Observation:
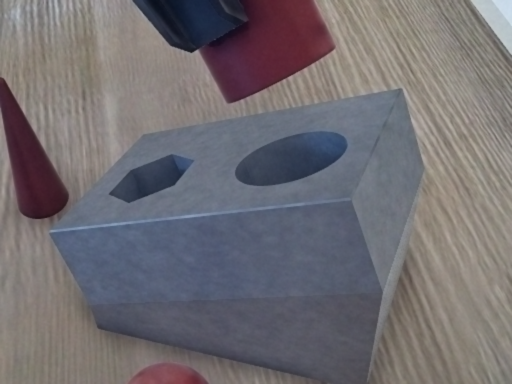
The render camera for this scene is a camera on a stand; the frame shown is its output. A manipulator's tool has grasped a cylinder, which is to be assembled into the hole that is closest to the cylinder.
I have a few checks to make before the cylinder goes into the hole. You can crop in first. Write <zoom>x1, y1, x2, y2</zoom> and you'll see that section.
<zoom>160, 0, 460, 300</zoom>
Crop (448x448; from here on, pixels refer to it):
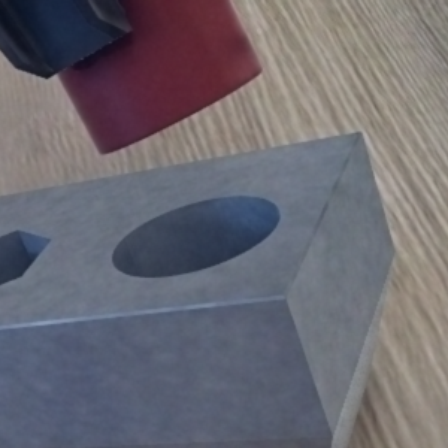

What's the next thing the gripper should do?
Swing the cylinder's back end 8° right and 13° towards the camera, pivoting on its leading end. Move the cylinder 6.6 mm left and 5.6 mm away from the camera. Then guide it straight in.
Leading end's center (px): (181,114)
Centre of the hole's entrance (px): (194,235)
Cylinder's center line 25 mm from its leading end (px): (127,10)
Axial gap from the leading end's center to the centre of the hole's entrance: 30.9 mm
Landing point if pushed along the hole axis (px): (224,234)
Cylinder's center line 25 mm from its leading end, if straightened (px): (142,6)
